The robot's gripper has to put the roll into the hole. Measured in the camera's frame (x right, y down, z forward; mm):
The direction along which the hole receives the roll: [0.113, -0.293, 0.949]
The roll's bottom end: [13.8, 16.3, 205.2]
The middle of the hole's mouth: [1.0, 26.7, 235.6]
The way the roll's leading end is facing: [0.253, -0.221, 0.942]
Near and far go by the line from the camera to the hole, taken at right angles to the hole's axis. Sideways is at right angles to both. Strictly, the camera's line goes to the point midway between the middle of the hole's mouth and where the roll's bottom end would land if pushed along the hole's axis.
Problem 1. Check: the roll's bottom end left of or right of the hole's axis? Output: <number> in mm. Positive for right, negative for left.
12.0

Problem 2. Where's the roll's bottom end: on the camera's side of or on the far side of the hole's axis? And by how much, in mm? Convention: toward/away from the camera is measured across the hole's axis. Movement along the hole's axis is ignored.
21.5 mm to the camera's side

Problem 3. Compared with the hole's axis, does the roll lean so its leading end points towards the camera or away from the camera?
Away

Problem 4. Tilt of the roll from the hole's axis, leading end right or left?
Right
